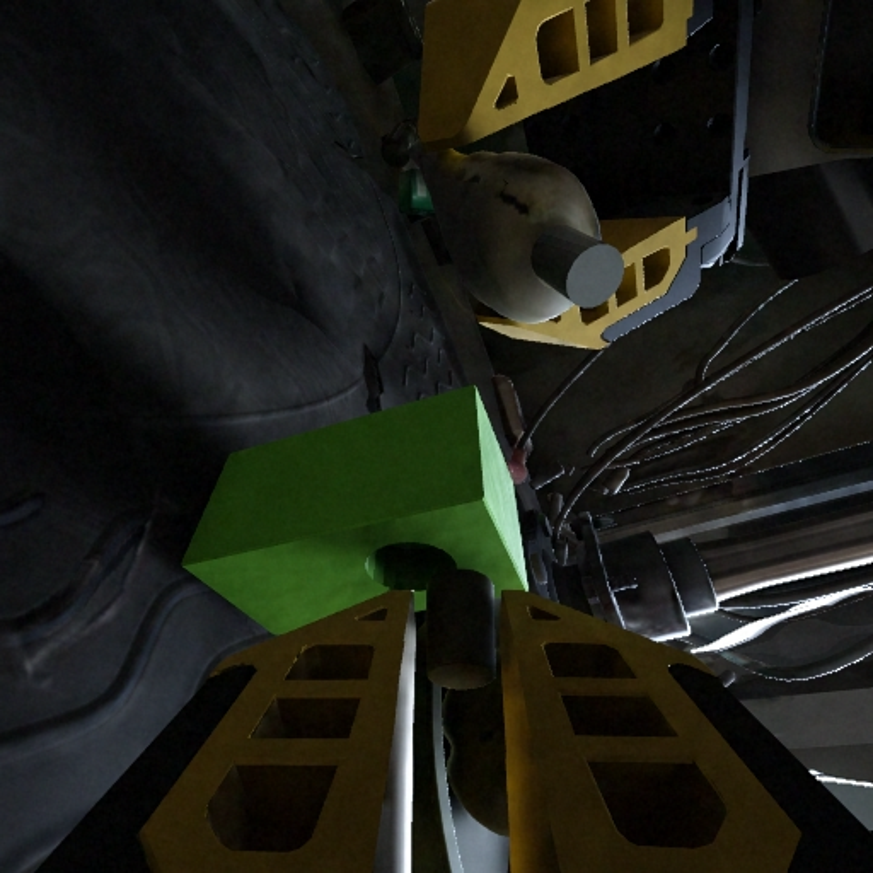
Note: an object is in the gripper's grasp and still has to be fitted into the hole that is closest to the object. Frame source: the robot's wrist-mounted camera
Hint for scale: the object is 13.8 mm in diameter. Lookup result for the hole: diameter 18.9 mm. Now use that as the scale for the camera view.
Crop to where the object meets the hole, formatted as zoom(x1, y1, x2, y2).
zoom(300, 440, 610, 750)
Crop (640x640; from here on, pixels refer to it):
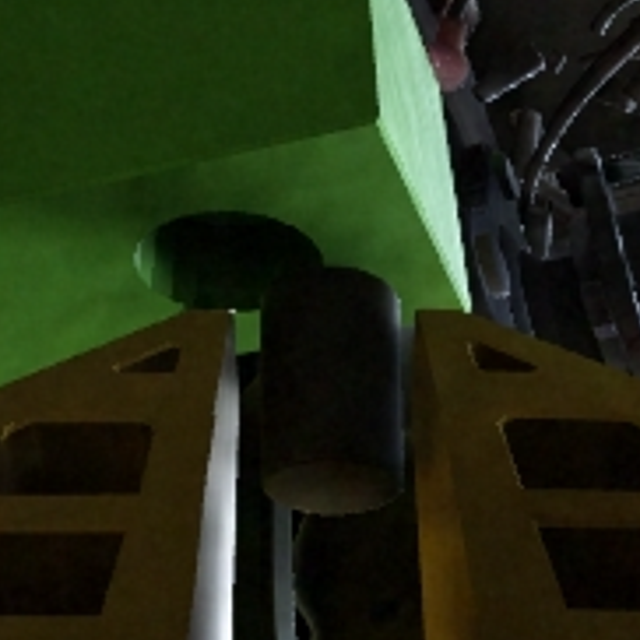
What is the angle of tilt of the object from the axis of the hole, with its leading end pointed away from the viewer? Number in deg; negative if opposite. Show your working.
If it were straight, the object would be seen about 61° from end-on
It's seen about 60° from end-on
Its rear end leans 61 - 60 = 1° toward the viewer, so its leading end points away from the viewer
So: 1
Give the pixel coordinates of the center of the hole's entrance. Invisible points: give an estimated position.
[229, 265]
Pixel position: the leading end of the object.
[329, 301]
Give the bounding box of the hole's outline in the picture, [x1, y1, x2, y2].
[135, 211, 322, 312]
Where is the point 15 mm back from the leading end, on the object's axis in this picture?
[331, 453]
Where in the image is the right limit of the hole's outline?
[323, 265]
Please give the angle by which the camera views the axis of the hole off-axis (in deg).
59°
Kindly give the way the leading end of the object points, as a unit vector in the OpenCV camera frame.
[0.02, -0.68, 0.74]
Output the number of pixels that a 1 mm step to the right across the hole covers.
9.9
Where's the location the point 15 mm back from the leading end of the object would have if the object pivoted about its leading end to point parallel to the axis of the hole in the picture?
[334, 454]
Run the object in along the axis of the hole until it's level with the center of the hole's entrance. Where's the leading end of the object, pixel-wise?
[328, 273]
